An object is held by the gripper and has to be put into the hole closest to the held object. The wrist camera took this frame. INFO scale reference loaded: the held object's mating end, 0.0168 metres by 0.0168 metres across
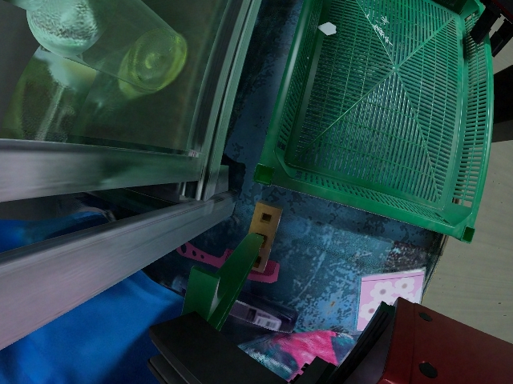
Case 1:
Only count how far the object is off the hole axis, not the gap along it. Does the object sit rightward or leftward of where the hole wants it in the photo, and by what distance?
Leftward, 4 mm
